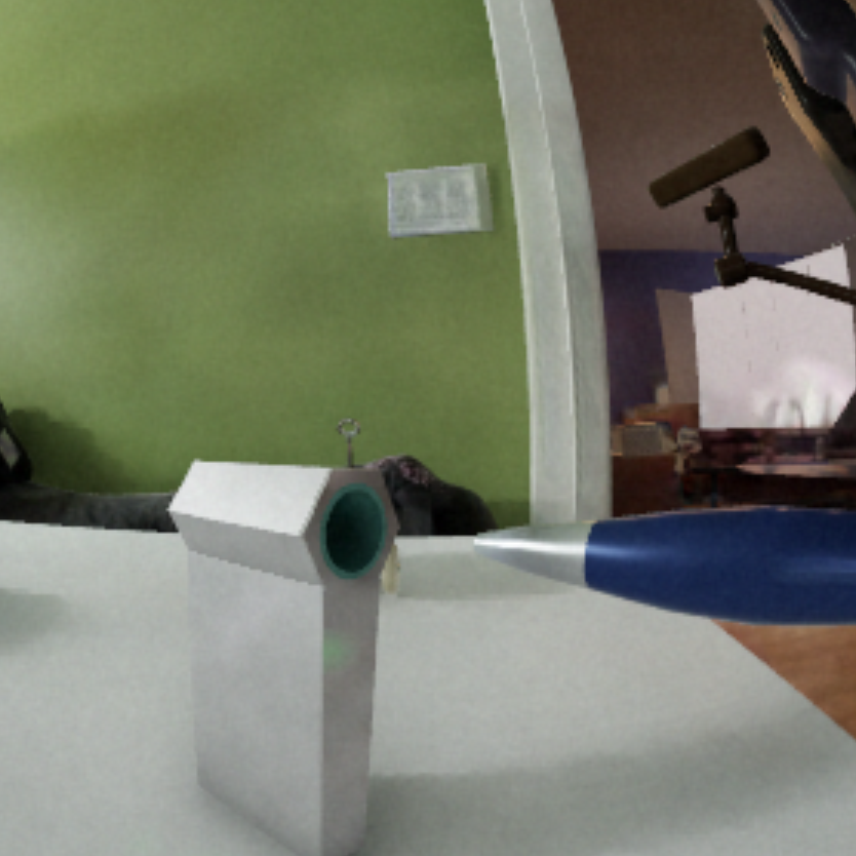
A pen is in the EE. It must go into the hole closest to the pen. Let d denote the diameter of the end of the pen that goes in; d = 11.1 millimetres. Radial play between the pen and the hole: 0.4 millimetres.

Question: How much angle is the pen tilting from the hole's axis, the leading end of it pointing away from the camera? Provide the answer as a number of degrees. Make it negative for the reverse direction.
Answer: 0
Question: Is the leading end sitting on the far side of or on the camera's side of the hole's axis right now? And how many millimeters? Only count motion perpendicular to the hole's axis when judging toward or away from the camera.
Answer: 0.8 mm to the camera's side
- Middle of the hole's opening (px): (355, 531)
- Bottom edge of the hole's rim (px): (349, 572)
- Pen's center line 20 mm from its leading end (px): (640, 558)
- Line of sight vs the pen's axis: 59°
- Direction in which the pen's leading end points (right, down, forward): [-0.73, 0.03, 0.68]
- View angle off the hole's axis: 48°
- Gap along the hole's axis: 20.8 mm
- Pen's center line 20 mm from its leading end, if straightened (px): (640, 558)
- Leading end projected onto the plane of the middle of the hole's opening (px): (352, 527)
